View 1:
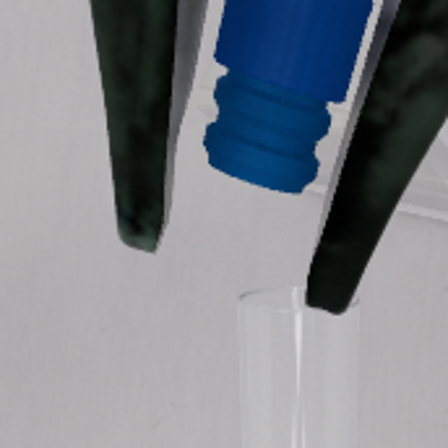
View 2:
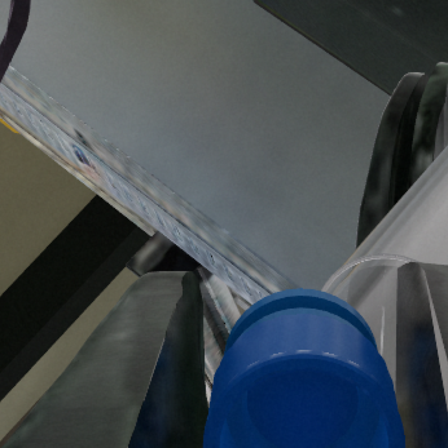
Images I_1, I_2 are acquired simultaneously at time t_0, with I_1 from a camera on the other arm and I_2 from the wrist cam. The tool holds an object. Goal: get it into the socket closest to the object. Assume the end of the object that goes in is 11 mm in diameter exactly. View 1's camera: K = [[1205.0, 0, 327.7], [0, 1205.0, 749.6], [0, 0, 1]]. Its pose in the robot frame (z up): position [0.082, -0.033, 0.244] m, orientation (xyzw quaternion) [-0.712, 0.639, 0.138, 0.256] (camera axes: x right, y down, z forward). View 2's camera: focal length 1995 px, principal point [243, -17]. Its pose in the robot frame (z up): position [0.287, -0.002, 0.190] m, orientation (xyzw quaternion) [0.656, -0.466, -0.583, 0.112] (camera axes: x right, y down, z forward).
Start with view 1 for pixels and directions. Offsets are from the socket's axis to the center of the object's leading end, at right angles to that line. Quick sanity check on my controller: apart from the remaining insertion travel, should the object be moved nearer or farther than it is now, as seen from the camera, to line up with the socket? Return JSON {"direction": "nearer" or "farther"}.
{"direction": "nearer"}
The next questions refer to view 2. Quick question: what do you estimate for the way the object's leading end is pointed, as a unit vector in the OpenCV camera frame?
[0.02, -0.18, 0.98]
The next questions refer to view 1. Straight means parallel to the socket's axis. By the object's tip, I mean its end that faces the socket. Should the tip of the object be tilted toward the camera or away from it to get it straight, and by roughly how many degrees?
Toward the camera, 2°
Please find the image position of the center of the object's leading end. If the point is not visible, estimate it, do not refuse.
[255, 177]
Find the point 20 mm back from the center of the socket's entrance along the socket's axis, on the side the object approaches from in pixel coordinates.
[296, 63]
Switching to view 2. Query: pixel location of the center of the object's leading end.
[300, 354]
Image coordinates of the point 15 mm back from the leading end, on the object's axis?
[303, 439]
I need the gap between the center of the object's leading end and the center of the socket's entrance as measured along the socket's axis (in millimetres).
10.5 mm
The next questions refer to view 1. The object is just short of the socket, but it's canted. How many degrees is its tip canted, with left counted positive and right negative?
+16°
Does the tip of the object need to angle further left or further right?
Further right
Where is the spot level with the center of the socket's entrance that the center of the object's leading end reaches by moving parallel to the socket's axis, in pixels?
[258, 294]
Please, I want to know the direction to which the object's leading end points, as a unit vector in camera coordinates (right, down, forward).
[-0.29, 0.81, 0.51]
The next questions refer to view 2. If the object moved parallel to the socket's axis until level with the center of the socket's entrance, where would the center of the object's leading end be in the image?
[338, 308]
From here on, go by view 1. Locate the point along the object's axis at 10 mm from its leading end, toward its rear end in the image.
[284, 61]
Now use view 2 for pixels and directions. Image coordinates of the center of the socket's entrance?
[389, 330]
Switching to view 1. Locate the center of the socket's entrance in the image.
[298, 297]
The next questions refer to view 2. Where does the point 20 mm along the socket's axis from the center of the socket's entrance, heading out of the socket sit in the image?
[320, 427]
